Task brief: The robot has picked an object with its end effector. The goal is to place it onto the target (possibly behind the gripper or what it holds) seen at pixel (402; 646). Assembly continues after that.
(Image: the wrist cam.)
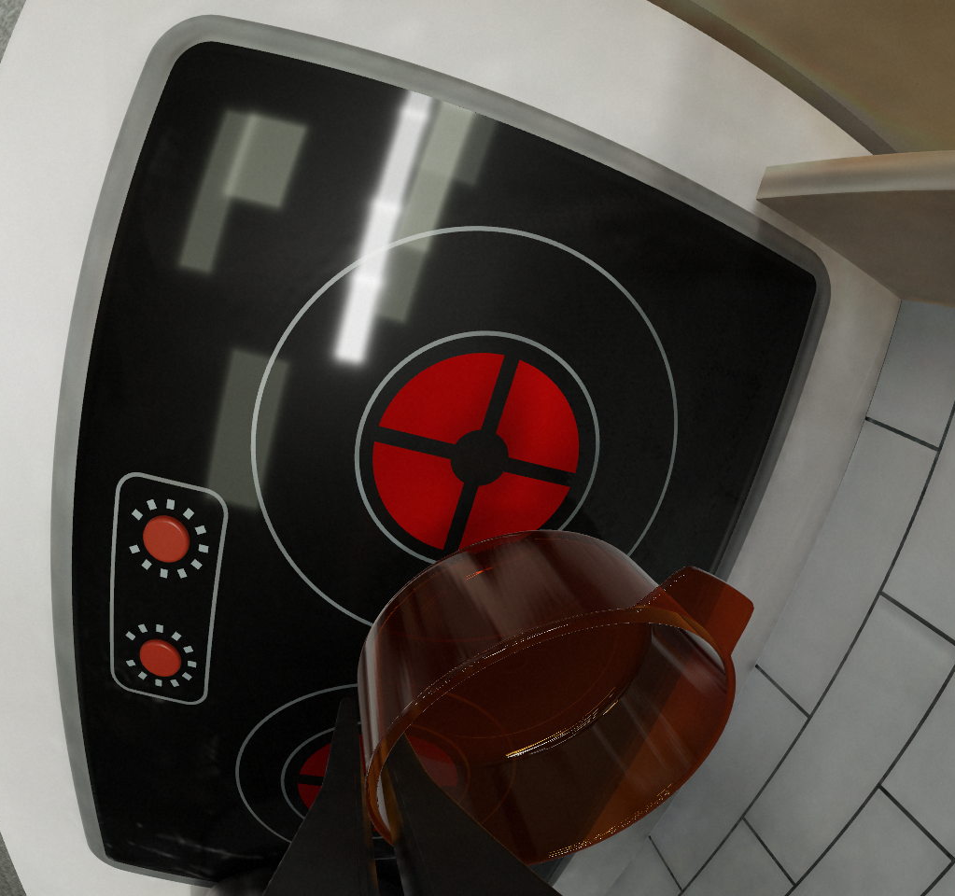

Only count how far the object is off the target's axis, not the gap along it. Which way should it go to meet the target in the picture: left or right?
Left

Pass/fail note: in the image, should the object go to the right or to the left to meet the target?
To the left

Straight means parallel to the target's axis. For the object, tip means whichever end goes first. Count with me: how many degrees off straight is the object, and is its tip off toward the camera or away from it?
5 degrees, toward the camera.
